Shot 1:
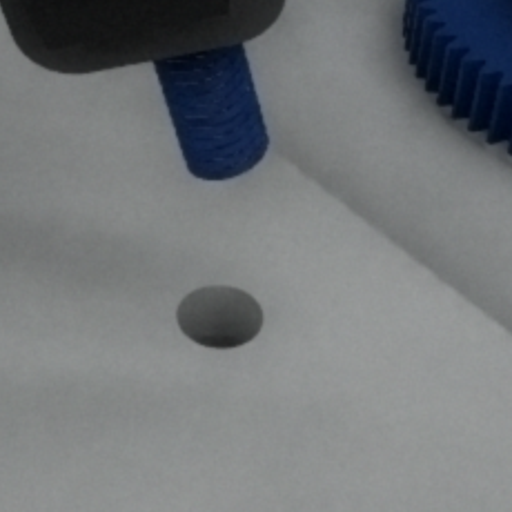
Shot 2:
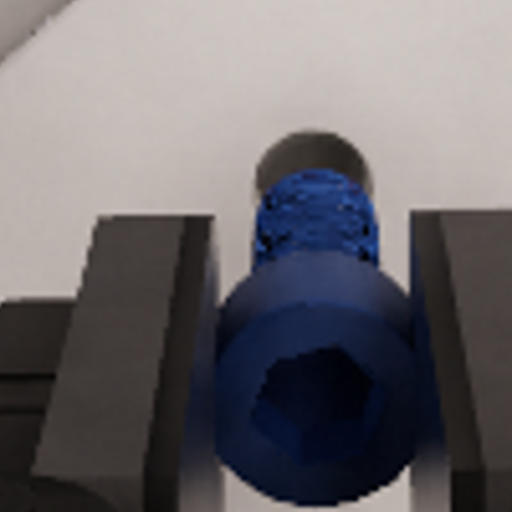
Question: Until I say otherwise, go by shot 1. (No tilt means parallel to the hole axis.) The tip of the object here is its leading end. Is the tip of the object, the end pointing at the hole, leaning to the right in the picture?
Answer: Yes

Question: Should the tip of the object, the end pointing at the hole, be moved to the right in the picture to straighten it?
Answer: No
